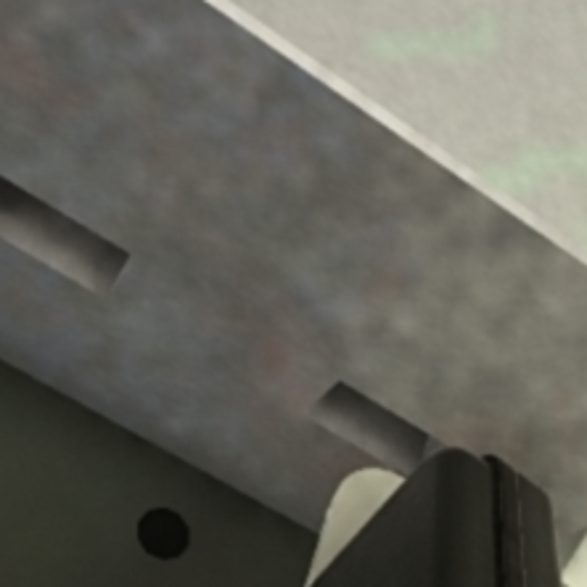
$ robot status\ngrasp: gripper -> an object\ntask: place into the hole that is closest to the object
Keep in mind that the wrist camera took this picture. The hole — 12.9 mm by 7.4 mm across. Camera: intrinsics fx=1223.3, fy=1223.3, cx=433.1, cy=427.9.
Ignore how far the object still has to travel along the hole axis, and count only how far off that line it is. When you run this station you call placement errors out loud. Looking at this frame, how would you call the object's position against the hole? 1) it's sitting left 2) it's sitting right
2
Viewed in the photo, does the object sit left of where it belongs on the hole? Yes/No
No
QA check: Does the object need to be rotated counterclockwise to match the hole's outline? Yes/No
No
